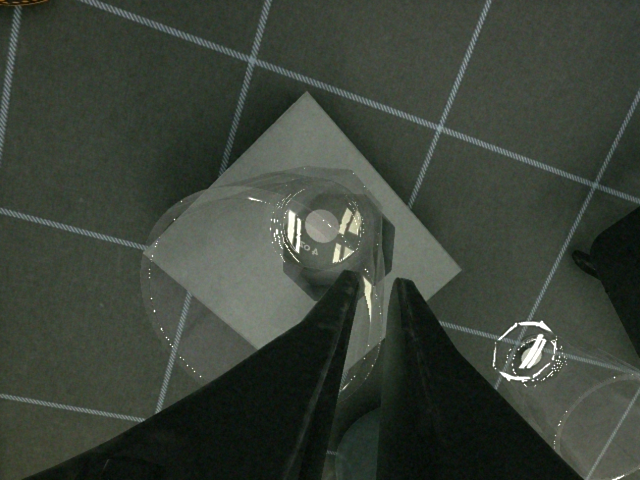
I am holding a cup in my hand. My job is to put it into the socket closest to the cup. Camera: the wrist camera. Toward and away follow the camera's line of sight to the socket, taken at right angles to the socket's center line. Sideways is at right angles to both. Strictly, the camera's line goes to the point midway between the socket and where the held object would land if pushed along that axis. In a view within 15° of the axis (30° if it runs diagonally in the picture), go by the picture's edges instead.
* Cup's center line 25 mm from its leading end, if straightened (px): (336,237)
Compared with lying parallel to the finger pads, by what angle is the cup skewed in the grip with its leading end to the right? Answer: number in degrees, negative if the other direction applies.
5
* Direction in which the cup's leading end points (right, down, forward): [0.27, -0.36, 0.89]
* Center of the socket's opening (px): (339,249)
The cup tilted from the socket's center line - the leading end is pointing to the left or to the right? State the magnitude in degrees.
23° right
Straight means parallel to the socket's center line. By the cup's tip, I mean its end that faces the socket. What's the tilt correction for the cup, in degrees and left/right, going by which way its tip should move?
23° left
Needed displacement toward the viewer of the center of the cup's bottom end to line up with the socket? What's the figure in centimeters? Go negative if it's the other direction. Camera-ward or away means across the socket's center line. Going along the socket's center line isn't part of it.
-1.90
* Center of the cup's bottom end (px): (326,221)
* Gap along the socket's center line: 1.59 cm
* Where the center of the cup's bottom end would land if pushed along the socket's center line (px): (321,213)
